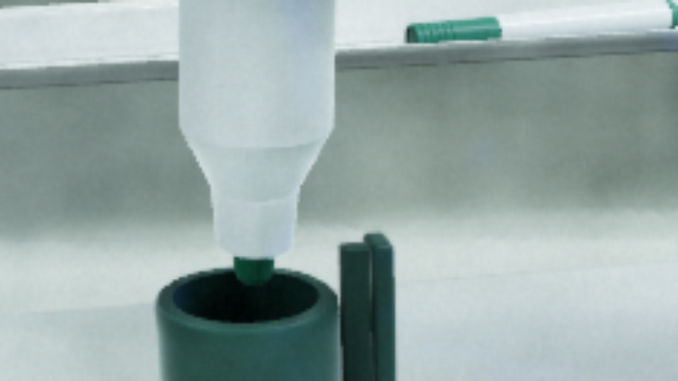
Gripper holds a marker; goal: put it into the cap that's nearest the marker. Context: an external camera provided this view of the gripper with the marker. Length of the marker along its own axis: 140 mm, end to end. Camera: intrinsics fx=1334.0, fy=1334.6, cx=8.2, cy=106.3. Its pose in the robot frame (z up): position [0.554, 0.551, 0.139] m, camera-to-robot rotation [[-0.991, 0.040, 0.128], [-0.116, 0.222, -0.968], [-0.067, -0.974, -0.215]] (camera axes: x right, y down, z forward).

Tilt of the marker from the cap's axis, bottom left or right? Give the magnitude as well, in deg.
2° left

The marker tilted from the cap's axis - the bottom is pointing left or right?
Left

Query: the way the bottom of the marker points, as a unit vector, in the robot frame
[0.03, -0.09, -1.00]

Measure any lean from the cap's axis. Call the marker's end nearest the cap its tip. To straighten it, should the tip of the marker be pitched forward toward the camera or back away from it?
The tip should be pitched forward toward the camera.

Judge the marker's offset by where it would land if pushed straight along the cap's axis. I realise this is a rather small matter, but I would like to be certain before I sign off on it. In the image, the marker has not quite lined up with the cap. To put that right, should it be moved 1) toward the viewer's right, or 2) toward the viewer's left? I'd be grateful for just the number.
2

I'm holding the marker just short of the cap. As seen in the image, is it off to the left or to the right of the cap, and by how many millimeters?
To the right, 0.9 mm

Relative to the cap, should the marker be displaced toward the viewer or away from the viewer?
Away from the viewer

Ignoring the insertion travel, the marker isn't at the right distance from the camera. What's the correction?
Move it farther from the camera.

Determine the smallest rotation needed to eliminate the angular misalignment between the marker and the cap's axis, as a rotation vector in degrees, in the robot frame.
[5, 2, 0]
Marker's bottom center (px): [254, 283]
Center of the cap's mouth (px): [245, 296]
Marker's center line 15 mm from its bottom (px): [255, 133]
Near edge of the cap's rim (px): [245, 324]
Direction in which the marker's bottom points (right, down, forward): [0.05, 0.95, 0.30]
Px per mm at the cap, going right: 10.5
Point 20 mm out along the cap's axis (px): [238, 93]
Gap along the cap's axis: 2.0 mm
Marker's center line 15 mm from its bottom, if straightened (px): [249, 129]
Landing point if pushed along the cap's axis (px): [254, 303]
